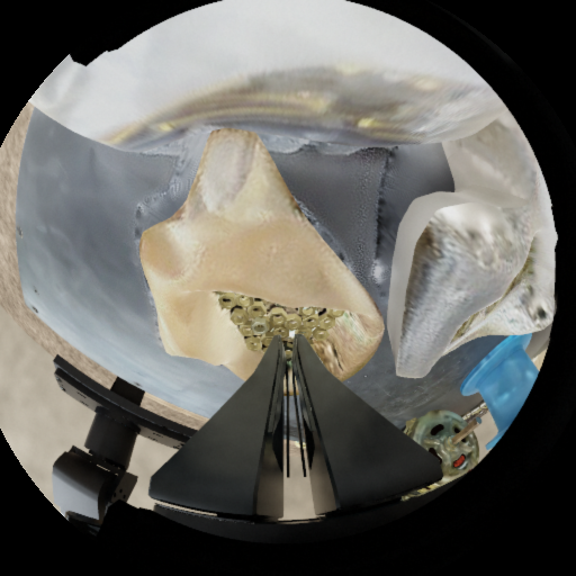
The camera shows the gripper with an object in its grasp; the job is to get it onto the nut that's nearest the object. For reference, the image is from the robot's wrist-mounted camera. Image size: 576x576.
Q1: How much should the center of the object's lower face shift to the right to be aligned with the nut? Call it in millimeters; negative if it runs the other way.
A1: -3

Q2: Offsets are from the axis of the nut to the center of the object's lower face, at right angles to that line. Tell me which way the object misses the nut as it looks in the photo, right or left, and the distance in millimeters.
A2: Right, 3 millimeters

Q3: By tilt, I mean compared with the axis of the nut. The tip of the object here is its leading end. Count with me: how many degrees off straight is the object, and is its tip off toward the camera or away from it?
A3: 18 degrees, away from the camera.

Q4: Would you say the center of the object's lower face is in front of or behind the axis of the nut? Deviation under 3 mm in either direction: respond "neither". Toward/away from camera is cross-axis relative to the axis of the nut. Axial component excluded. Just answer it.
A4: neither
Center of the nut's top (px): (281, 333)
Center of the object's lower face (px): (287, 350)
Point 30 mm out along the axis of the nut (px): (282, 384)
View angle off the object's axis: 32°
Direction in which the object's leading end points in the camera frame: [-0.03, -0.28, 0.96]
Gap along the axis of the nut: 11 mm
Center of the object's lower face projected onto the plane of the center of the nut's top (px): (286, 333)
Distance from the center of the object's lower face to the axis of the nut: 3 mm
